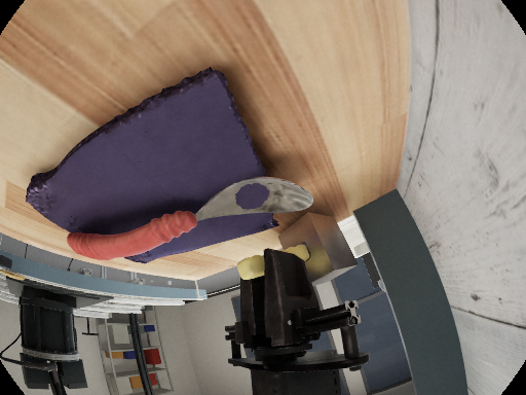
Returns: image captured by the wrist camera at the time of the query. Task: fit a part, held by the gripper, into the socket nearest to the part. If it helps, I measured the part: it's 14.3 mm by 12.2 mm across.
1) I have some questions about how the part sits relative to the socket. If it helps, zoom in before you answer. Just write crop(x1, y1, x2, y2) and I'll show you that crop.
crop(240, 190, 350, 300)
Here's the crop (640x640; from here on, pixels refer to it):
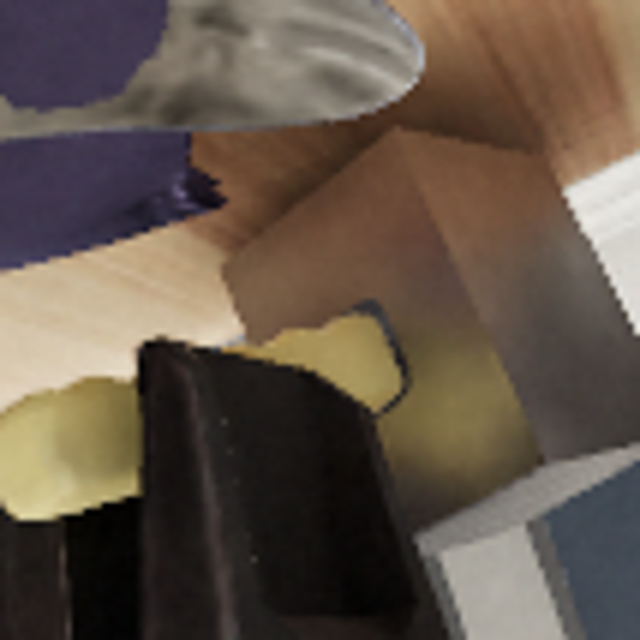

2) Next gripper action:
Tilt the part's back end 8 degrees toward the top of the picture, pivoting on its leading end. Move the part 2 mm to the far side. Then guide it straight in.

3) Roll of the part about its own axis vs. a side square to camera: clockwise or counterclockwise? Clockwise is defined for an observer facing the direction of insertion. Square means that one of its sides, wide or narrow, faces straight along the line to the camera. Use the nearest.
counterclockwise

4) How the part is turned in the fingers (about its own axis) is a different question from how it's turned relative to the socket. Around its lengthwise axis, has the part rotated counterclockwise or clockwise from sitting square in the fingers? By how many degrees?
counterclockwise, 4 degrees
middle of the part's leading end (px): (358, 371)
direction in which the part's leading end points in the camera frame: [0.72, 0.04, 0.69]
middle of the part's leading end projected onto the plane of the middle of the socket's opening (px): (366, 370)
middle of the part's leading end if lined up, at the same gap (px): (343, 372)
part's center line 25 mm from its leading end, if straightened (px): (220, 376)
